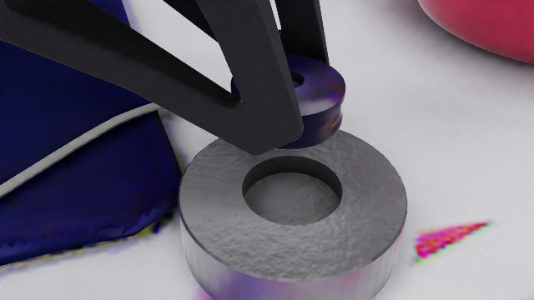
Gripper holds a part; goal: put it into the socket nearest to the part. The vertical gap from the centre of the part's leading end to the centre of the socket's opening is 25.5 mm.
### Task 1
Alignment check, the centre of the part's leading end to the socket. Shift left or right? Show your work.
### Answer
Lower end at (286, 118), socket at (292, 188)
Gap along the axis ≈ 25.5 mm
Pushed straight in, it lands at (284, 191)
Its miss has a component of 7.9 px left
Scale that way ≈ 3.56 px/mm
Offset = 7.9 / 3.56 = 2.2 mm
Answer: Right
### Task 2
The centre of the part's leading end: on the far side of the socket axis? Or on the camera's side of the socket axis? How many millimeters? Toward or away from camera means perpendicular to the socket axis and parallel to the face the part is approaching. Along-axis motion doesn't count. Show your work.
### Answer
Lower end at (286, 118), socket at (292, 188)
Gap along the axis ≈ 25.5 mm
Pushed straight in, it lands at (284, 191)
Its miss has a component of 3.3 px towards the camera
Scale that way ≈ 2.46 px/mm
Offset = 3.3 / 2.46 = 1.3 mm
Answer: 1.3 mm to the camera's side
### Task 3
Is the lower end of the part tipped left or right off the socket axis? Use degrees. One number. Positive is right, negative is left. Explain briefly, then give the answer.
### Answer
Lower end at (286, 118)
10 mm back along its center line: (287, 84)
If it were straight, that would be at (287, 85)
The difference has a component of 0.0 px left
At about 4.14 px/mm, that's 0.0 / 4.14 = 0.0 mm
Its upper end leans asin(0.0 / 10) = 0° that way
Answer: 0
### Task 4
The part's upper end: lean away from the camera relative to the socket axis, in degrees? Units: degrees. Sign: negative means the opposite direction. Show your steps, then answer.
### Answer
Lower end at (286, 118)
10 mm back along its center line: (287, 84)
If it were straight, that would be at (287, 85)
The difference has a component of 0.6 px away from the camera
At about 2.3 px/mm, that's 0.6 / 2.3 = 0.3 mm
Its upper end leans asin(0.3 / 10) = 2° that way, so its lower end points towards the camera
Answer: +2
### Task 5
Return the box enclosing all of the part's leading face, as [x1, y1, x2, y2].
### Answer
[231, 89, 341, 152]
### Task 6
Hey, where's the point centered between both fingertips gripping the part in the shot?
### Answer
(295, 110)
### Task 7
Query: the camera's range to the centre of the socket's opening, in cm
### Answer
16.5 cm
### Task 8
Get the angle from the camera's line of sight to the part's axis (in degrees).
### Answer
55
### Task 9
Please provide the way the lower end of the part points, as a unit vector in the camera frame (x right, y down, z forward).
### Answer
[-0.01, 0.78, 0.62]
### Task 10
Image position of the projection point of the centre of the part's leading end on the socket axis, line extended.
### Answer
(295, 115)
